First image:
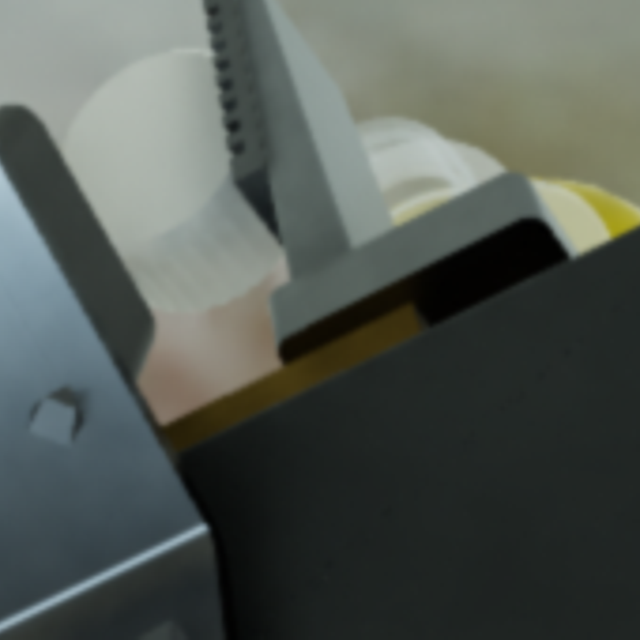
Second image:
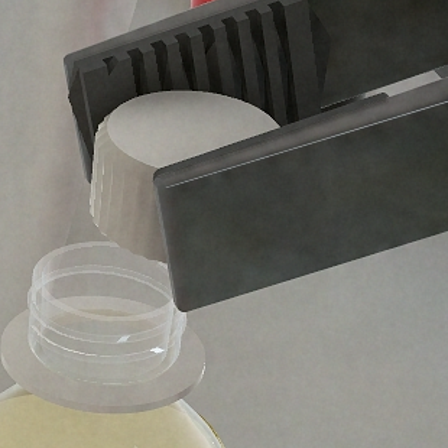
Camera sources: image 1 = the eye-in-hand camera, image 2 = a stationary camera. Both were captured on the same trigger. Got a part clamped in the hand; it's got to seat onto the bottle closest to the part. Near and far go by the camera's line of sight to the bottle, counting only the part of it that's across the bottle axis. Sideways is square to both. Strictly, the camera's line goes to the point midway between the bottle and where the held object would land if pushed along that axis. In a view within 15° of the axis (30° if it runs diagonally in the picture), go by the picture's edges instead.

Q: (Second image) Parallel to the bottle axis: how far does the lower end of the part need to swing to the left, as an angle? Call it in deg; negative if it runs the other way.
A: 0
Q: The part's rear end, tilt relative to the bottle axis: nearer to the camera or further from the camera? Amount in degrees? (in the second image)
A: 0°
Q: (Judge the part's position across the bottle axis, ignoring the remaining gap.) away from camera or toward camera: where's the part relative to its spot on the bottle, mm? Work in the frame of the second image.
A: toward camera, 12.9 mm
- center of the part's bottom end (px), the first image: [207, 205]
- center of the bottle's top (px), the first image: [373, 198]
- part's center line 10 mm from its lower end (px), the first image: [169, 165]
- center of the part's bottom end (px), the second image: [186, 218]
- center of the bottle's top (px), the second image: [109, 280]
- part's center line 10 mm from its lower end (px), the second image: [192, 162]
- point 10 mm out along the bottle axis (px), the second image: [114, 227]
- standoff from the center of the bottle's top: 20.3 mm
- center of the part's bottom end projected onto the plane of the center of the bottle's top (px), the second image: [174, 328]
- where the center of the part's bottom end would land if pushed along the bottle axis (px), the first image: [278, 280]
